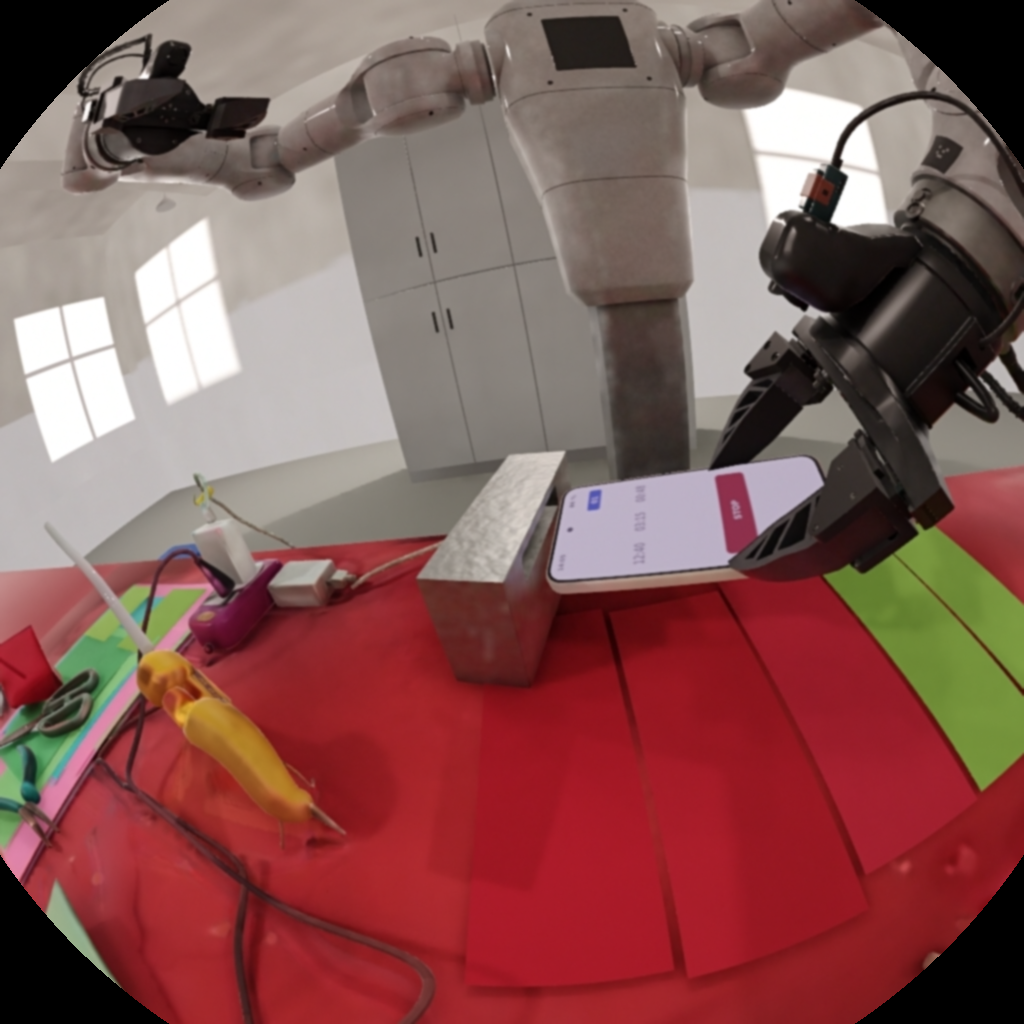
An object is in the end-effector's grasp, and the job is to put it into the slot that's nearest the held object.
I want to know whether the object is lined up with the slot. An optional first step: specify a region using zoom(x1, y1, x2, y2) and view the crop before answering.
zoom(440, 300, 920, 780)
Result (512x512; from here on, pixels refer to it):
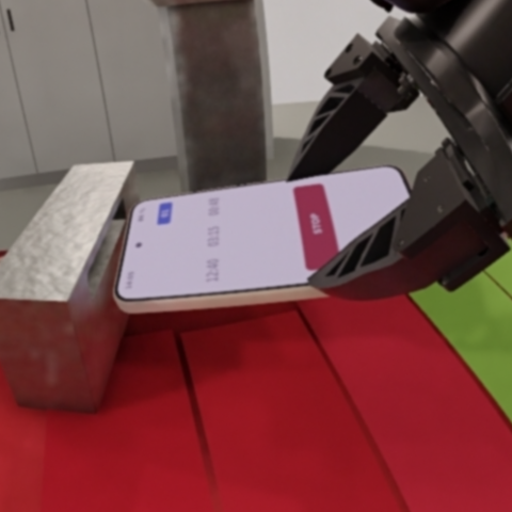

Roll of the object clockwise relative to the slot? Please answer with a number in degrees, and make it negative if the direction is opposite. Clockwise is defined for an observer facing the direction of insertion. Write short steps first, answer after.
Across its leading end, its midline runs from [113, 302] to [131, 211]
Matched to the slot, that would run from [107, 289] to [136, 223]
So it's rolled about 16° anticlockwise
Answer: -16

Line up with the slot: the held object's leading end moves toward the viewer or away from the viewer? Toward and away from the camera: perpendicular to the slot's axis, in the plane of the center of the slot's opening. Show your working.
Leading end at [123, 253], slot at [109, 242]
Gap along the axis ≈ 4.1 mm
Pushed straight in, it lands at [116, 253]
Its miss has a component of 6.8 px away from the viewer
Scale that way ≈ 0.47 px/mm
Offset = 6.8 / 0.47 = 14.5 mm
Answer: Toward

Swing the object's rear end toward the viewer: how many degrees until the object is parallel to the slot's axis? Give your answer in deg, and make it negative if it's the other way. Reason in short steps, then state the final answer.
If it were straight, the object would be seen about 76° from end-on
It's seen about 70° from end-on
Its rear end leans 76 - 70 = 6° toward the viewer, so its leading end points away from the viewer
Answer: -6

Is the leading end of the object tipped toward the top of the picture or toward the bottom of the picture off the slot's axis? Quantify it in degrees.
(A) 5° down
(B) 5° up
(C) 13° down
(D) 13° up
A

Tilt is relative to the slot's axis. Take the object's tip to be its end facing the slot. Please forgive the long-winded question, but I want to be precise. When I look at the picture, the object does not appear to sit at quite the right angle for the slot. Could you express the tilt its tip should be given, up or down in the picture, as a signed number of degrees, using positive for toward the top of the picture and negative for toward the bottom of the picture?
+5°

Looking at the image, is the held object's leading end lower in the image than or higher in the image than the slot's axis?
Lower

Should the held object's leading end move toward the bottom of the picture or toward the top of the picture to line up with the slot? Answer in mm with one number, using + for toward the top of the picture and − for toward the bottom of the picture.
+6.2

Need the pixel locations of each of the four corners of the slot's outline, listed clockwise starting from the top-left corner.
[123, 195], [126, 217], [92, 301], [86, 275]

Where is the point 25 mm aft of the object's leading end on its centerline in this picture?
[165, 248]

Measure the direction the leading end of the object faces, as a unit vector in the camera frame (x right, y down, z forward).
[-0.90, 0.12, 0.42]

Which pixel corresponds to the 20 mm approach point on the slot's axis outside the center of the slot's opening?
[145, 241]
